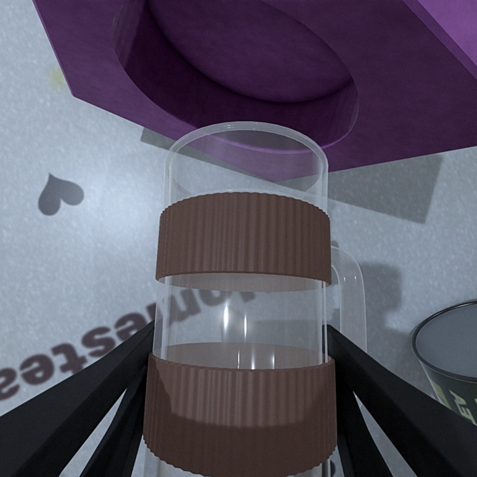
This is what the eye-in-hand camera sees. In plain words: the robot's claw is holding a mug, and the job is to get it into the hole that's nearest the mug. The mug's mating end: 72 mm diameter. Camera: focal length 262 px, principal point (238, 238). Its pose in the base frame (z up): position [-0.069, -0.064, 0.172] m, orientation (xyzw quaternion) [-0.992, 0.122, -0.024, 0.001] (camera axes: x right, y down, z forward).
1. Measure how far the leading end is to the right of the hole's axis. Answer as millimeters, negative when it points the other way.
11.4
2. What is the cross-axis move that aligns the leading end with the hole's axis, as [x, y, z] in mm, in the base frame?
[-8.6, 5.0, 32.7]
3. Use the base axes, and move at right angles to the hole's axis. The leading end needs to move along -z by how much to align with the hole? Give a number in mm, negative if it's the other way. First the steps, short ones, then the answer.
Move right ≈ -11.4 mm, along [0.86, -0.50, -0.05]
Move to the far side ≈ -32.2 mm, along [-0.04, 0.02, -1.00]
z: -11.4 × -0.05 + -32.2 × -1.0 = 32.8 mm
So: -32.8
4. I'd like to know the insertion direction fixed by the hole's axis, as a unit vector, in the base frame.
[0.50, 0.86, 0.00]
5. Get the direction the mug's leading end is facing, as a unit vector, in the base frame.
[0.27, 0.92, -0.27]
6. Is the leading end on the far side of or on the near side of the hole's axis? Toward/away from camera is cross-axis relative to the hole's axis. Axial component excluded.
far side
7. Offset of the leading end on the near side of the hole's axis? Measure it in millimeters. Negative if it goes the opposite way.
-32.2
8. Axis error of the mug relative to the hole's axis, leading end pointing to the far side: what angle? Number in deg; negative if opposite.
16
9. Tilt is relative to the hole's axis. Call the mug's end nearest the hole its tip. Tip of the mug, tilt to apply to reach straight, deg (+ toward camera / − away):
16°
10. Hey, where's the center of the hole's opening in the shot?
(235, 102)
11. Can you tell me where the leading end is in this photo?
(245, 175)
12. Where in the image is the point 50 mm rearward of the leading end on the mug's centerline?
(242, 285)
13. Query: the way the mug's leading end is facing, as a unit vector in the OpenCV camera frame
[0.03, -0.96, 0.27]
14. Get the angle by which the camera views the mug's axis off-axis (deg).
60°
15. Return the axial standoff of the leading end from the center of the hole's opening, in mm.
13.9 mm
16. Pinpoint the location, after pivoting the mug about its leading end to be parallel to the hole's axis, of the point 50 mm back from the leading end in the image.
(214, 280)
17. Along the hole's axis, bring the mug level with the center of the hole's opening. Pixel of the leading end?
(253, 146)
